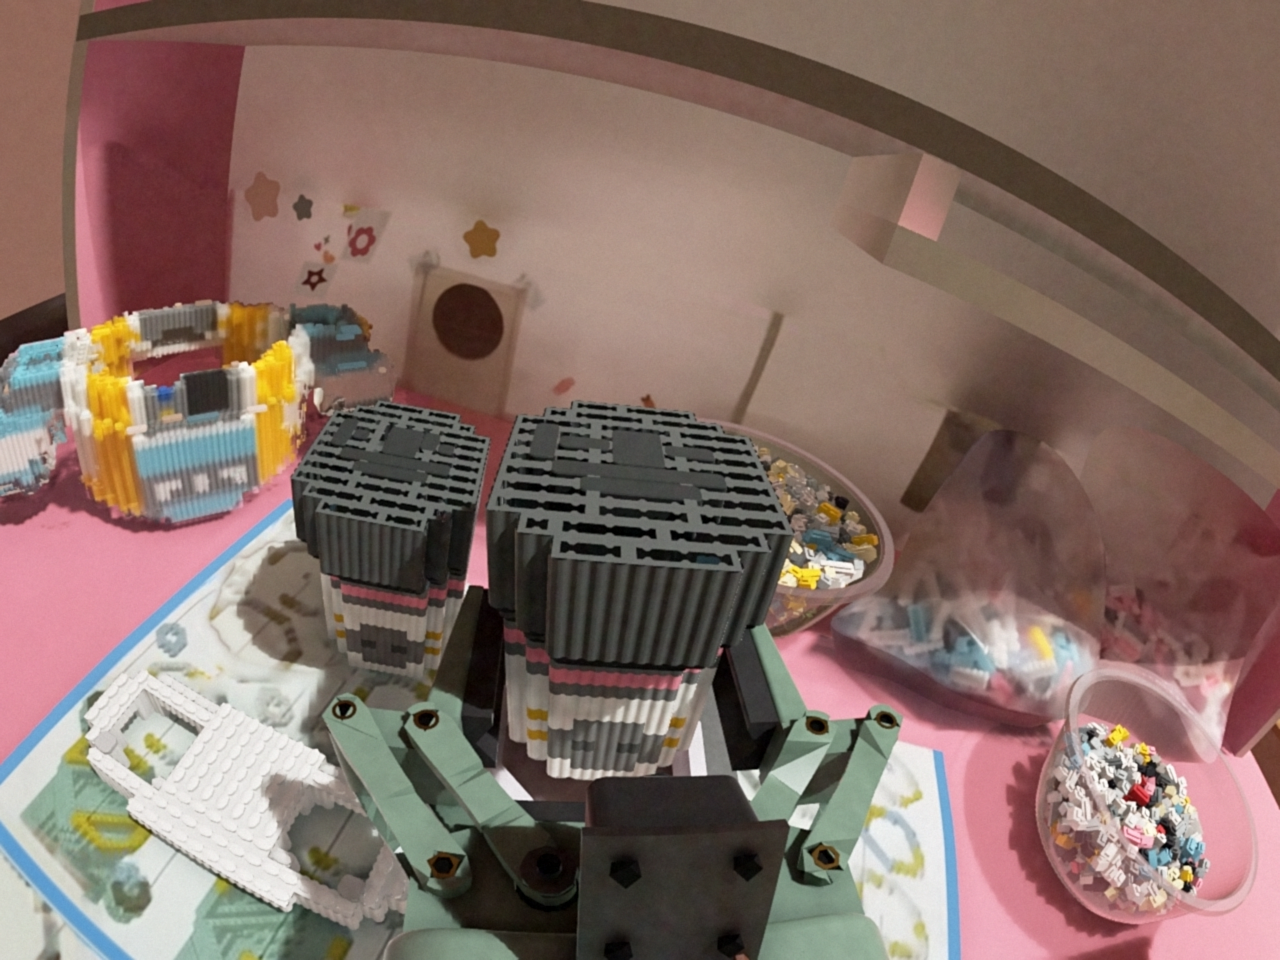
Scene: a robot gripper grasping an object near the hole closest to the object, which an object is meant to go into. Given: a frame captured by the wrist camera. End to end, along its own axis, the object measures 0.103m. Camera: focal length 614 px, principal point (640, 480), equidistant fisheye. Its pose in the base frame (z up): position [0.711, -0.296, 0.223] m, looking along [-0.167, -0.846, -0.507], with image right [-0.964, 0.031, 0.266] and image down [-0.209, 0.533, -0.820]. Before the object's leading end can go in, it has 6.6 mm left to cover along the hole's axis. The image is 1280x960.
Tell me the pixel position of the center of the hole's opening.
(599, 744)

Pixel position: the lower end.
(599, 720)

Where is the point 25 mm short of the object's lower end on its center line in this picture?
(606, 671)

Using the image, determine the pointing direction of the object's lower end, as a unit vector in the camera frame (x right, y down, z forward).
[-0.13, 0.88, 0.47]

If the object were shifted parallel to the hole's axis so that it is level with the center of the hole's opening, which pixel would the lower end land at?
(595, 730)

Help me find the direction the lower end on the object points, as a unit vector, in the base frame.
[-0.14, 0.07, -0.99]

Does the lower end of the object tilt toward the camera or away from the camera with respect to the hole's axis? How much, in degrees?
Toward, 1°

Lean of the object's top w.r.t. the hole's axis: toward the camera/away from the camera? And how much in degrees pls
Away, 1°

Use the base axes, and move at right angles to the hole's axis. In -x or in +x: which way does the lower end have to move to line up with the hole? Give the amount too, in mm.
-x, 1.5 mm

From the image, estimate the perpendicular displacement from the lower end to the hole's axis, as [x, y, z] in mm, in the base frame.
[-1.5, 5.9, 0.0]

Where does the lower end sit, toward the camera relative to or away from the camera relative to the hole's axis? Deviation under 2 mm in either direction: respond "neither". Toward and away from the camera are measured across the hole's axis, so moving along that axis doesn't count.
Away

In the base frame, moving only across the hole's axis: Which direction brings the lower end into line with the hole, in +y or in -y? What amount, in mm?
+y, 5.9 mm

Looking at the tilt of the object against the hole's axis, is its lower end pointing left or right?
Right

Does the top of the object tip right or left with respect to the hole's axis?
Left

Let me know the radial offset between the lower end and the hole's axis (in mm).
6.1 mm
